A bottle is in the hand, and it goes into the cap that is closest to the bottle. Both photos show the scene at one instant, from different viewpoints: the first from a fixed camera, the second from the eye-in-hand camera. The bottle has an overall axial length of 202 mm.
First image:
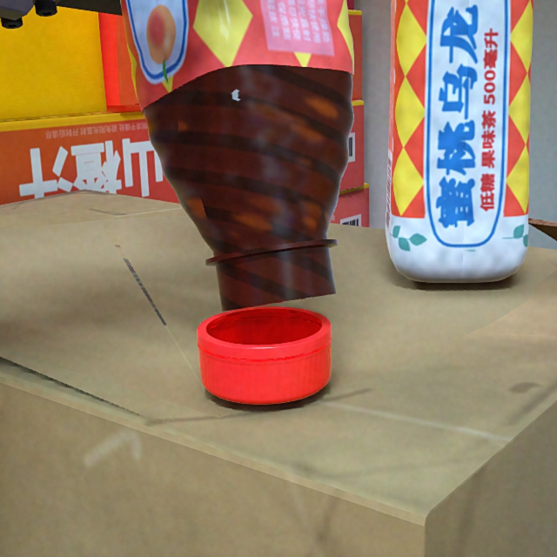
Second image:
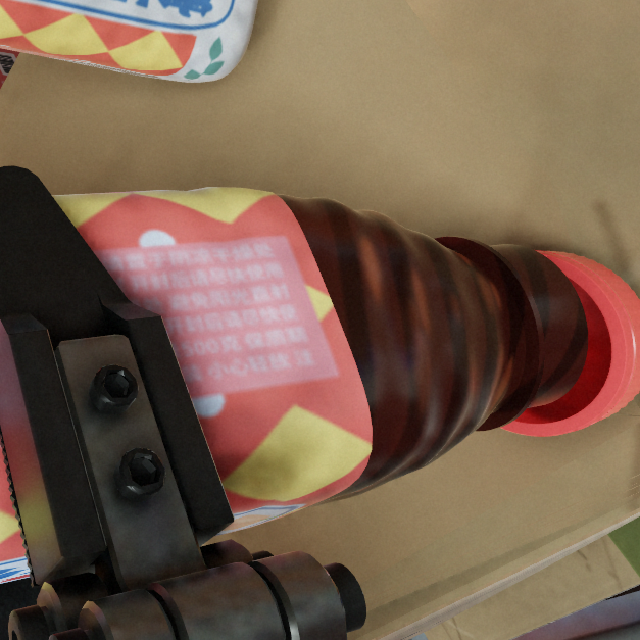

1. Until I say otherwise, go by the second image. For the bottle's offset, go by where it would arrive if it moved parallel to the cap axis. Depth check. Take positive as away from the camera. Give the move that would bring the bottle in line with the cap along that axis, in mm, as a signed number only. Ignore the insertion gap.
+2.6
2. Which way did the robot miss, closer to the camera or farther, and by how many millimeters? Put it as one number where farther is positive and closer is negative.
-2.6 mm
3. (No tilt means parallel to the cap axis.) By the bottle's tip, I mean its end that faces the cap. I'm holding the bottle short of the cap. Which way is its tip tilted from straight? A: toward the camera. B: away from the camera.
A
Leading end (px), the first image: x=279, y=302
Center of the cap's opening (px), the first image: x=264, y=325
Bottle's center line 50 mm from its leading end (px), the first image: x=253, y=135
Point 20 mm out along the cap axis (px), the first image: x=261, y=260
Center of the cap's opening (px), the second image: x=521, y=342
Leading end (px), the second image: x=513, y=324
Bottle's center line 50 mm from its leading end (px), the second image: x=310, y=352
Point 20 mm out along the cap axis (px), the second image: x=475, y=350
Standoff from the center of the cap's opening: 7.3 mm
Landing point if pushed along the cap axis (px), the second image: x=529, y=322
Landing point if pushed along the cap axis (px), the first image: x=279, y=326
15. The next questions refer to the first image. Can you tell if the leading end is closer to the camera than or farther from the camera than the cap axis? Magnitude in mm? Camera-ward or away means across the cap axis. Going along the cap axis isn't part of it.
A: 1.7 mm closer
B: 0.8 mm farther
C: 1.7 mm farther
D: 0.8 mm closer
D
